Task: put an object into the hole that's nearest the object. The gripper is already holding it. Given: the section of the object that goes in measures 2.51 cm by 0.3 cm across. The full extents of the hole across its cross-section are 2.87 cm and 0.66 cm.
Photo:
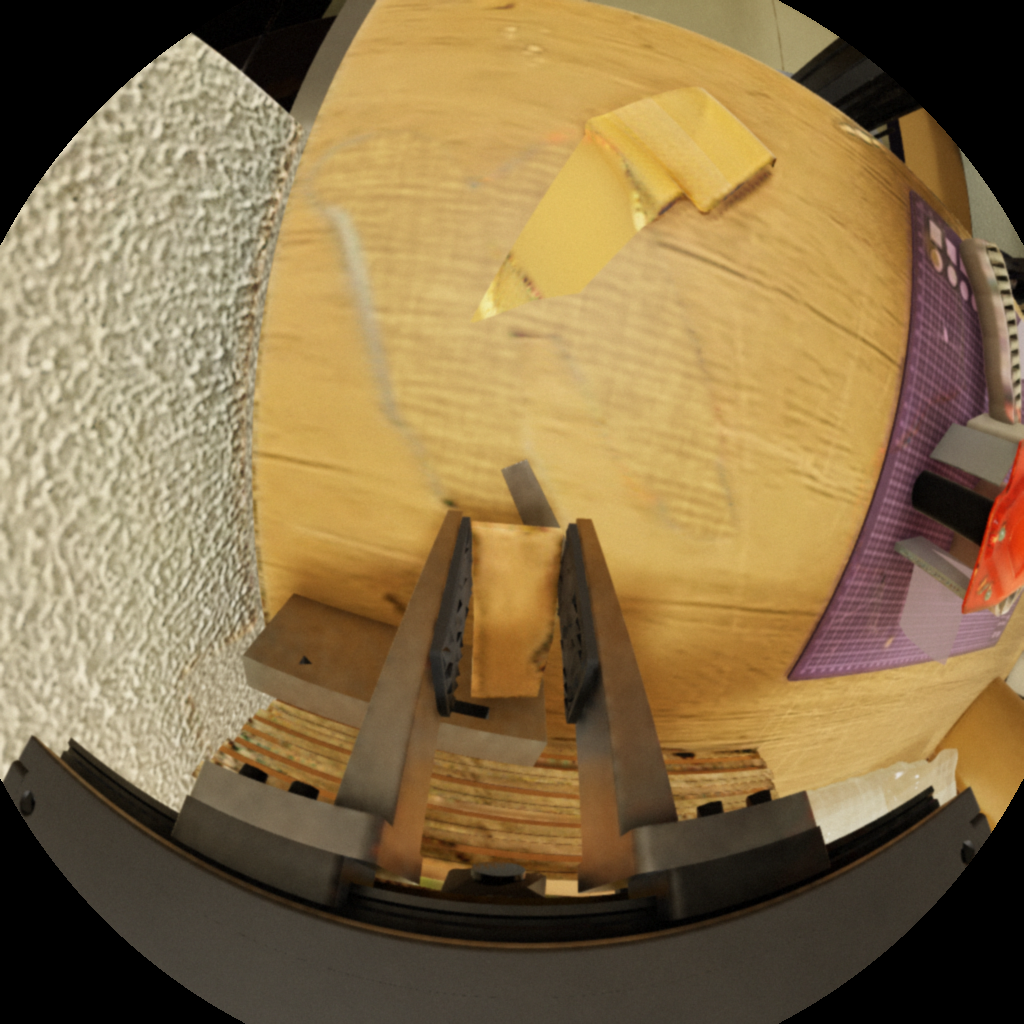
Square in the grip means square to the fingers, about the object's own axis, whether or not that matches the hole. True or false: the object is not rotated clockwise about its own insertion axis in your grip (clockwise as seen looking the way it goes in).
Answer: True

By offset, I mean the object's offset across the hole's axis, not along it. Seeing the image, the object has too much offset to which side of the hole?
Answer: The right

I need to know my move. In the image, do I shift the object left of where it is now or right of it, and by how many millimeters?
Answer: Left of it, 17.0 mm

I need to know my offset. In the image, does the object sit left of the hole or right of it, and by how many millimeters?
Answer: Right of it, 17.0 mm

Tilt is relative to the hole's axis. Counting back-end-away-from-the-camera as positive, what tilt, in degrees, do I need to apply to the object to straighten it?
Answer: 11.0 degrees

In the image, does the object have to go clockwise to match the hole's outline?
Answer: Yes.

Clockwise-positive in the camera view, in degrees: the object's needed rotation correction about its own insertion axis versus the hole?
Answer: 7.4°

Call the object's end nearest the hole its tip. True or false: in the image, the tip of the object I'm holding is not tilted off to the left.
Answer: True

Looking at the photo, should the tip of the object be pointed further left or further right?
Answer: It should be pointed further left.

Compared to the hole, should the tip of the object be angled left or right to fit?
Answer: Left.
